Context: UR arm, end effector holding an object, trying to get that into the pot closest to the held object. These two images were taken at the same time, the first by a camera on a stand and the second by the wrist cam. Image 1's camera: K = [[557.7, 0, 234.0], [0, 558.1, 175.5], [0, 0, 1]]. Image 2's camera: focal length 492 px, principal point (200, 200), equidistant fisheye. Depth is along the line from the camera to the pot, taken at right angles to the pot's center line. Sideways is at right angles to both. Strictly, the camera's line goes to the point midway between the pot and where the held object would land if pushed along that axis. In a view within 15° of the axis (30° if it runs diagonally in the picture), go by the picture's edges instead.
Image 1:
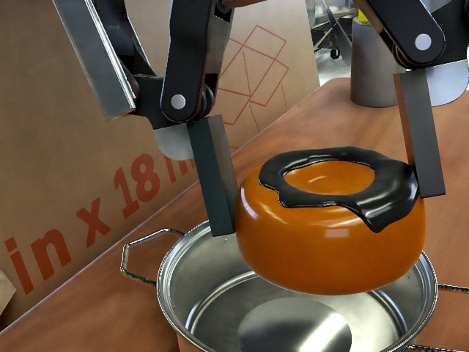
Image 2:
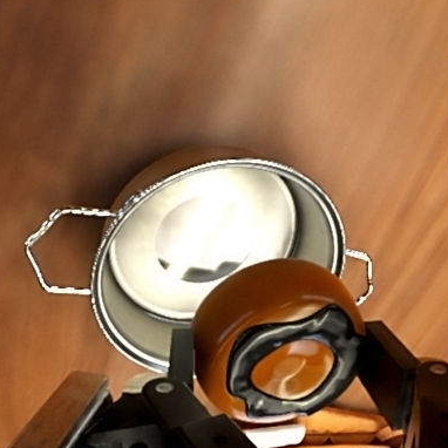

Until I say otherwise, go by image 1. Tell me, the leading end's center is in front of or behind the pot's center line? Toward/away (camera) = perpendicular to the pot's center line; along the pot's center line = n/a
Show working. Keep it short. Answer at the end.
Image 1: leading end at (328, 246), pot at (293, 268)
Image 2: leading end at (268, 324), pot at (225, 284)
Let g be the gap along the axis, d the offset away from image 1's camera, and s the offset to the right in image 1
s ≈ 12.2 mm
In image 1 it looks 7.2 mm out along the axis: 0.8 g + 0.6 d - 0.02 s = 7.2
In image 2 it looks 19.6 mm out along the axis: 0.64 g - 0.72 d + 0.28 s = 19.6
Solving: g = 15.7 mm, d = -8.5 mm
=> In front
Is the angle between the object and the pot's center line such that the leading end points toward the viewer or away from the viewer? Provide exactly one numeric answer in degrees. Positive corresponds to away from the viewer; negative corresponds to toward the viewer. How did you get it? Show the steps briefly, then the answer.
If it were straight, the object would be seen about 56° from end-on
It's seen about 58° from end-on
Its rear end leans 58 - 56 = 2° away from the viewer, so its leading end points toward the viewer
=> -2
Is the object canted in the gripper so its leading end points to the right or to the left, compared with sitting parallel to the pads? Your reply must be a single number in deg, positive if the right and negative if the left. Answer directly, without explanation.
-9
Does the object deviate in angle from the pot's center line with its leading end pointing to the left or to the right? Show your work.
Leading end at (328, 246)
20 mm back along its center line: (326, 192)
If it were straight, that would be at (329, 194)
The difference has a component of 2.6 px to the left
At about 3.19 px/mm, that's 2.6 / 3.19 = 0.8 mm
Its rear end leans asin(0.8 / 20) = 2° that way, so its leading end points to the right
=> Right
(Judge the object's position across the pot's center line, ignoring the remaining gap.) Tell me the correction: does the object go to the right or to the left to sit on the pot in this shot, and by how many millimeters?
To the left, 12.2 millimeters
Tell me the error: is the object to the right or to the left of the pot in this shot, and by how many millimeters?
To the right, 12.2 millimeters
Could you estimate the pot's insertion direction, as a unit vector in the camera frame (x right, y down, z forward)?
[0.06, 0.89, 0.45]
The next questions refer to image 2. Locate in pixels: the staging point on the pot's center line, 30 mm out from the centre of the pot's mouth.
(249, 337)
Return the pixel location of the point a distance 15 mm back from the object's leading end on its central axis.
(280, 350)
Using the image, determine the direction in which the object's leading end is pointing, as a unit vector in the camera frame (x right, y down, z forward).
[-0.18, -0.40, 0.90]
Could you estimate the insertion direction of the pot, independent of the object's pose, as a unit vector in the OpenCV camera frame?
[-0.22, -0.44, 0.87]
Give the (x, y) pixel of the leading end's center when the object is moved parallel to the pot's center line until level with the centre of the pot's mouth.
(254, 298)
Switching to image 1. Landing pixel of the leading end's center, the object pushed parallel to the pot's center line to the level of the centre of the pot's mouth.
(327, 284)
